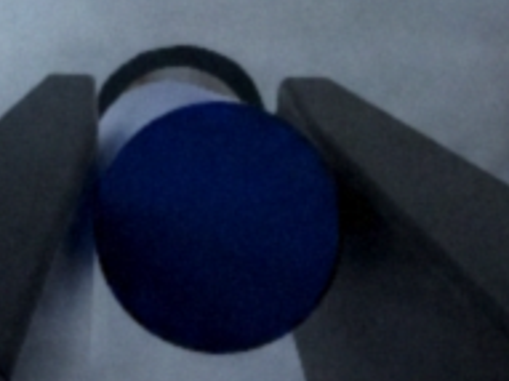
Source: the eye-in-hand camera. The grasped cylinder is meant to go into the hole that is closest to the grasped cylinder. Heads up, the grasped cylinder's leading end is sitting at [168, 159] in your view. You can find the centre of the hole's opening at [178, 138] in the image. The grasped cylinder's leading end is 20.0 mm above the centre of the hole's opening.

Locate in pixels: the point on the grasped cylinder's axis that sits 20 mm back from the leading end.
[182, 178]
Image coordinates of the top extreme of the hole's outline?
[178, 66]
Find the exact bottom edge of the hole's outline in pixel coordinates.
[177, 210]
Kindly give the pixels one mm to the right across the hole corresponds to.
8.4
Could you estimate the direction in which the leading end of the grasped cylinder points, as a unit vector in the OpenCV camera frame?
[-0.01, 0.04, 1.00]
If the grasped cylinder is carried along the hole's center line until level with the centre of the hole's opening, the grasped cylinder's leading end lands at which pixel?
[163, 129]
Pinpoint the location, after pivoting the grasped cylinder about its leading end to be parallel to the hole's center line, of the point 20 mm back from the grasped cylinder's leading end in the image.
[174, 198]
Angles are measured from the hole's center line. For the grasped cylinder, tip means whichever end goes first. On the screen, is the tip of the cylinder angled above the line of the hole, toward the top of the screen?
No
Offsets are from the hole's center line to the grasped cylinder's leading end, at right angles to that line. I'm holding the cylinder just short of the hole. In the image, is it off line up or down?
up
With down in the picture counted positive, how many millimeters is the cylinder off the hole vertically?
-1.0 mm
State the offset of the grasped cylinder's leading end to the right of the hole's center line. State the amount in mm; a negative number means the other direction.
-1.7
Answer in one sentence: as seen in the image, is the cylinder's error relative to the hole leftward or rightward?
Its error is leftward.
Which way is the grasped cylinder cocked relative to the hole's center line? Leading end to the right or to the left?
left
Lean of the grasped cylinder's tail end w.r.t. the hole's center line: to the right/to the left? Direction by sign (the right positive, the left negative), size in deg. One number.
2
